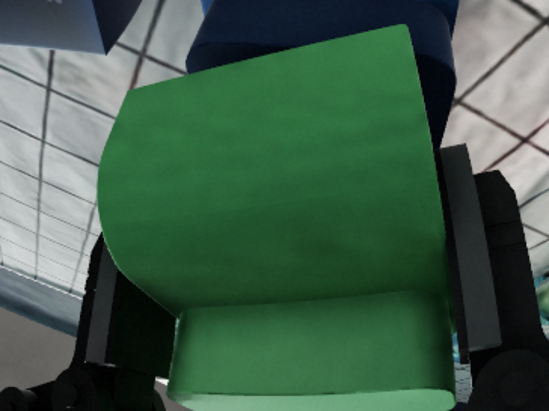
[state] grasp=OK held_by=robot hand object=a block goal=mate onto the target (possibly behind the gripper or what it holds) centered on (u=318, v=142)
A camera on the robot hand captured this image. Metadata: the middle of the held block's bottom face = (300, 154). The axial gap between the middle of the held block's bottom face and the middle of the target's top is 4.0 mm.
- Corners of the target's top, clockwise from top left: (176, 39), (465, 57), (420, 216), (218, 197)

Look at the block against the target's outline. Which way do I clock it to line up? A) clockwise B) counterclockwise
A

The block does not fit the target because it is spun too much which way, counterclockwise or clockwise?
counterclockwise
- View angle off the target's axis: 51°
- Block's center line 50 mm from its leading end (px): (286, 357)
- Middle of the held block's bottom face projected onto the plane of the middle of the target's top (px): (303, 142)

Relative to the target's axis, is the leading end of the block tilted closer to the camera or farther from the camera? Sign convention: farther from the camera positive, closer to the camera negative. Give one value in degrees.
+3

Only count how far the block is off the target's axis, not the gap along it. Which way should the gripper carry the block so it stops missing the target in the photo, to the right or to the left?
It should carry it to the right.

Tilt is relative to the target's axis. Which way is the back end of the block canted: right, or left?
It's canted right.

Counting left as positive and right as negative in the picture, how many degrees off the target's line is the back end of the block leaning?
-5°

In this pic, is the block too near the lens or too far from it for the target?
Too far
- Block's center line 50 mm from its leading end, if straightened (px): (263, 358)
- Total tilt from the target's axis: 6°
